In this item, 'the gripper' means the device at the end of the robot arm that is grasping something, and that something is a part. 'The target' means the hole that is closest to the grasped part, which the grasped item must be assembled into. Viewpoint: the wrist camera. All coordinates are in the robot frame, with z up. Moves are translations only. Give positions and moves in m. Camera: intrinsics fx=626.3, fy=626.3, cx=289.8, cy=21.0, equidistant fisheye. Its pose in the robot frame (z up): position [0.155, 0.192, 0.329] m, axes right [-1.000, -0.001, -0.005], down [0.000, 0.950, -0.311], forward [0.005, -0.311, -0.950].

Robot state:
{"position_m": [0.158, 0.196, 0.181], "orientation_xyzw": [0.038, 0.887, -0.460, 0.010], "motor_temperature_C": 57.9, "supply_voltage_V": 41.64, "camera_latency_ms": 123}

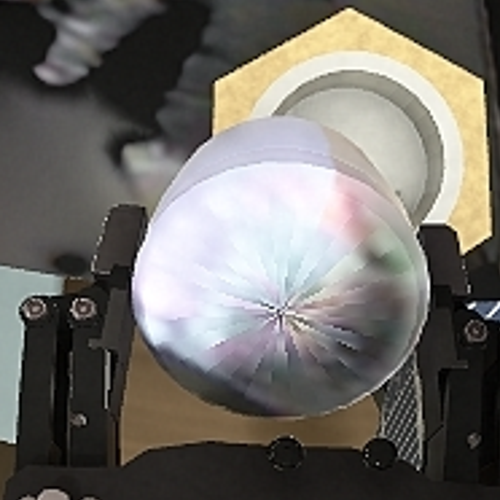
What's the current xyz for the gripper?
[0.158, 0.196, 0.181]
